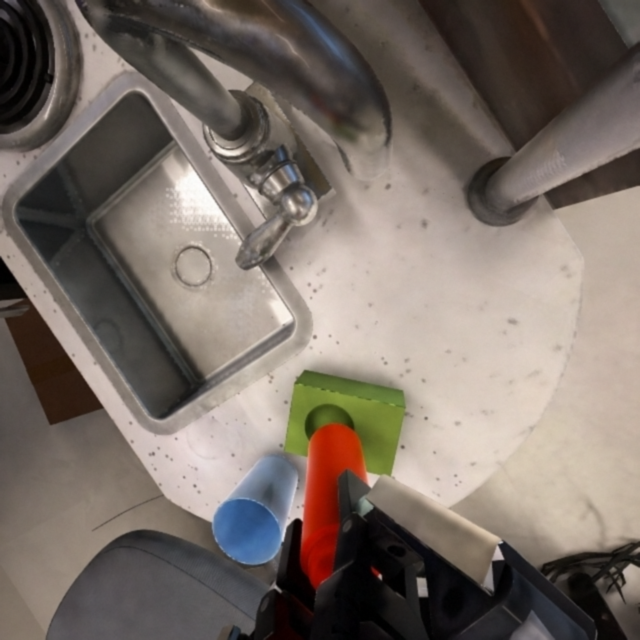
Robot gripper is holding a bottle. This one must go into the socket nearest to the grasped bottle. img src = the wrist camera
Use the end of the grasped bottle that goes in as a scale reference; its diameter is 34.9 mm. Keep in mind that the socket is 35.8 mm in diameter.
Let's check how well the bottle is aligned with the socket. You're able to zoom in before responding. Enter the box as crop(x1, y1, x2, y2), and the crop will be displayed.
crop(280, 360, 410, 490)
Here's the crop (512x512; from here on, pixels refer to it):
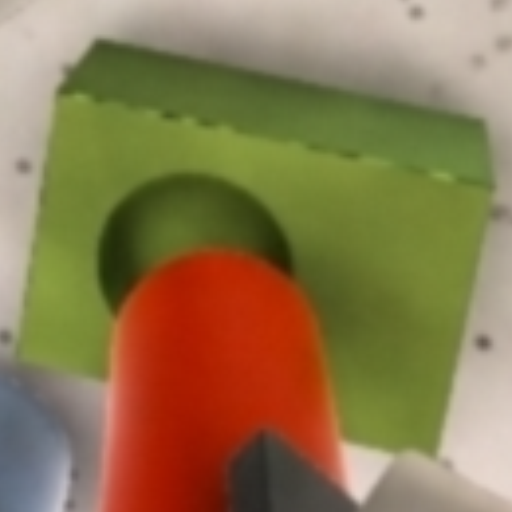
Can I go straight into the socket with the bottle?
No. Tilt the bottle's back end 9.7° left and 3.8° farther from the camera, pivoting on its leading end. Move the bottle 7.4 mm left and 3.0 mm closer to the camera. Then push it straight in.
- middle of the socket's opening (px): (193, 269)
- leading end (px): (215, 344)
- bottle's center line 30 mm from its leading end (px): (224, 445)
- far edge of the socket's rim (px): (166, 357)
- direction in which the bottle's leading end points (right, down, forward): [0.00, -0.13, 0.99]
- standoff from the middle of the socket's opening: 16.6 mm
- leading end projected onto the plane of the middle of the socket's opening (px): (228, 298)
